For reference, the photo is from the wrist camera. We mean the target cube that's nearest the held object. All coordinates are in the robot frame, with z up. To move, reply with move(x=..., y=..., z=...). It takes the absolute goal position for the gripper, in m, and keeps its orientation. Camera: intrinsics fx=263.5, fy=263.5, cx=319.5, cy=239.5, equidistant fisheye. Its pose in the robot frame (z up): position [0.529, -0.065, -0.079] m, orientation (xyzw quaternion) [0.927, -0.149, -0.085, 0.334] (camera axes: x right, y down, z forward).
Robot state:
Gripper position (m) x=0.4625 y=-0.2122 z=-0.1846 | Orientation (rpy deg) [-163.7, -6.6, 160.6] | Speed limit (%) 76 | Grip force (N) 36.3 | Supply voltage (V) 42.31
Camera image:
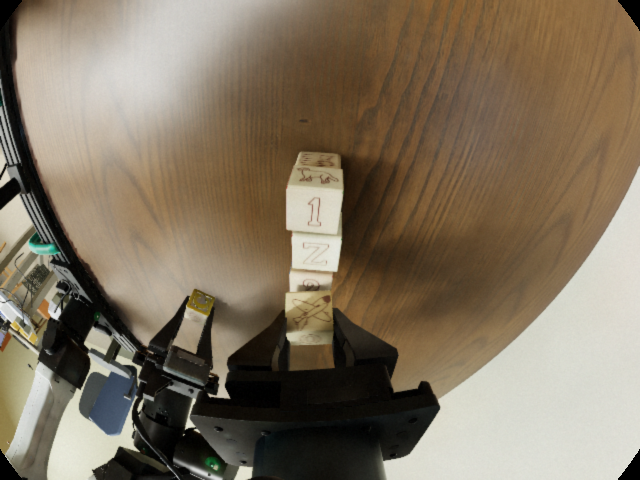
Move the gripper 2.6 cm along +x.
move(x=0.4885, y=-0.2122, z=-0.1846)

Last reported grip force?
36.3 N
